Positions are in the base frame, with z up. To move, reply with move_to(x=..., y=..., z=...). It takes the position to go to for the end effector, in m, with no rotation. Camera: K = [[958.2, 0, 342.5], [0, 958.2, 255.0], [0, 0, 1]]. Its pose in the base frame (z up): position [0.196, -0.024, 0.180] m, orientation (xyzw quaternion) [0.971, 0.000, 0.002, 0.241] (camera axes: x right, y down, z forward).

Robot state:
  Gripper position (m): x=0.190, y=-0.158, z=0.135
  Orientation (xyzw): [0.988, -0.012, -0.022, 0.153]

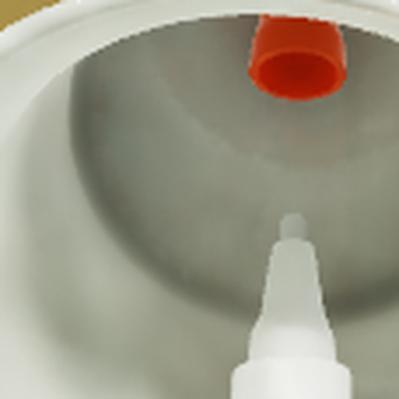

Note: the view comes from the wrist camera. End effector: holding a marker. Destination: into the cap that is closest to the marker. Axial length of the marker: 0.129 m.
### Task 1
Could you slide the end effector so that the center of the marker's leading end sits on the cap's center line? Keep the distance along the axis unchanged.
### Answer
move_to(x=0.190, y=-0.156, z=0.137)
